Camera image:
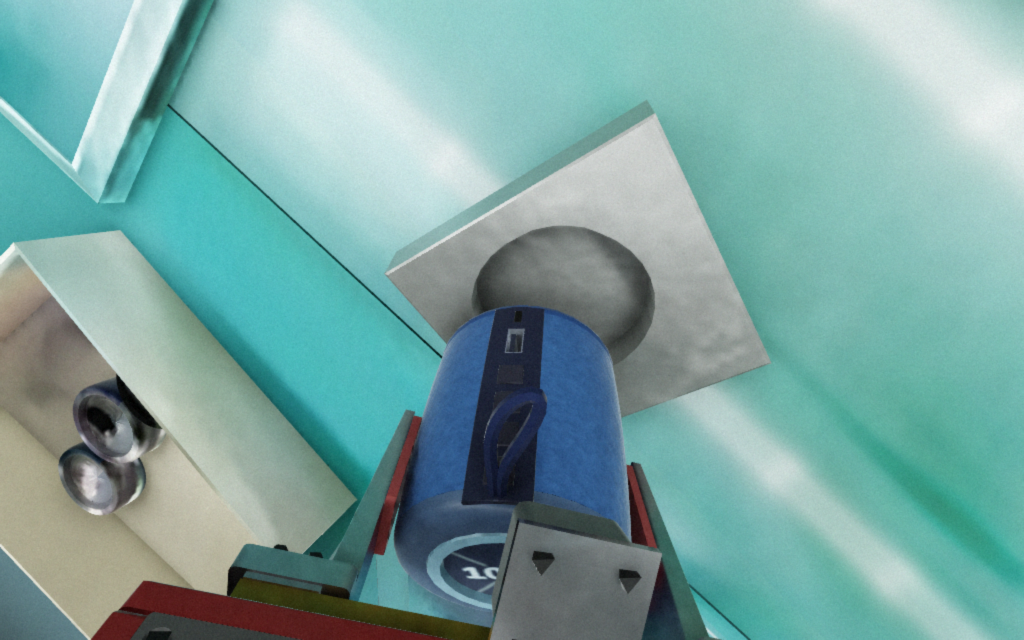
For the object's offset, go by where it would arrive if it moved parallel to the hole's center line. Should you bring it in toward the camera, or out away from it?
In toward the camera
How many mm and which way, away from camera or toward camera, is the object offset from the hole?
27 mm away from the camera.
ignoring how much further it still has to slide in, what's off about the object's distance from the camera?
it's too far
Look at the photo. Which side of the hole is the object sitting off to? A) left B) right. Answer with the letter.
A
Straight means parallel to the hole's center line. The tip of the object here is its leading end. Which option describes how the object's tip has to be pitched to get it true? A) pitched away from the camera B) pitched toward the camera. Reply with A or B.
A
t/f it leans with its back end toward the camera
false
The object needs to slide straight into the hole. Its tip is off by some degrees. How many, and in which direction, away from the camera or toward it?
3 degrees, toward the camera.
